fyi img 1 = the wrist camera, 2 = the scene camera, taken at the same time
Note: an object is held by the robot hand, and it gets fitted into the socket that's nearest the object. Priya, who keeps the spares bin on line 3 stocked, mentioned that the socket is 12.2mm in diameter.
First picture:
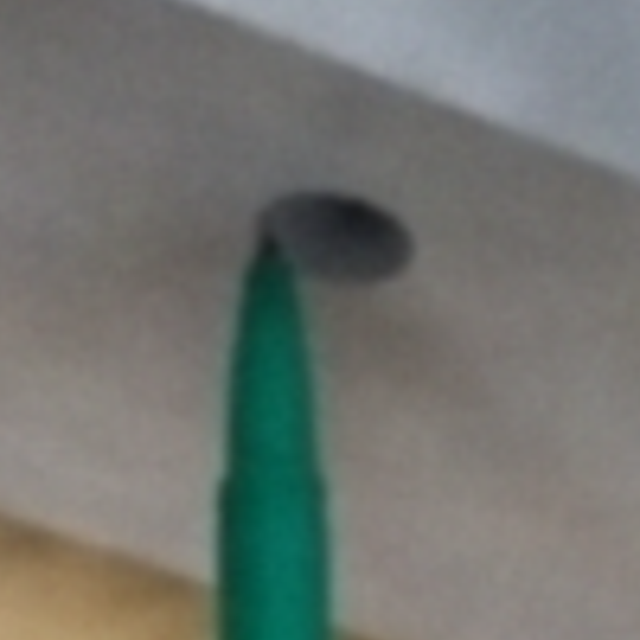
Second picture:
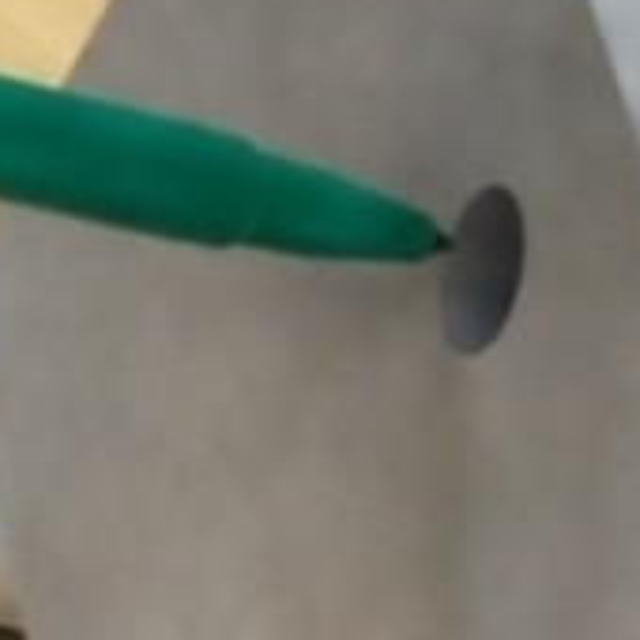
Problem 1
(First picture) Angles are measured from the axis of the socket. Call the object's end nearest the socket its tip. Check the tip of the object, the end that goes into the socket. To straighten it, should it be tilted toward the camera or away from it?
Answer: Toward the camera
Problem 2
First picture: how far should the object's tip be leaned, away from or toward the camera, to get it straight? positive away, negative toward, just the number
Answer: -7°
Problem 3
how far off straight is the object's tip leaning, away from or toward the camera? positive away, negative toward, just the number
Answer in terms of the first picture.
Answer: +7°
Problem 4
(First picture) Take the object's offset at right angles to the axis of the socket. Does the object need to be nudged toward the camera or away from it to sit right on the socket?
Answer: Toward it
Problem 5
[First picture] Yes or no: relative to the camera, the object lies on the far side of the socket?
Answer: Yes
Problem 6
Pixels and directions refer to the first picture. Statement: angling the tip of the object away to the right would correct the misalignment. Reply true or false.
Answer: true
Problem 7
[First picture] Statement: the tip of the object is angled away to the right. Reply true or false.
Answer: false
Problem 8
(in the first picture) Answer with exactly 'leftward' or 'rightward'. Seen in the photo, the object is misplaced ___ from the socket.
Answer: leftward
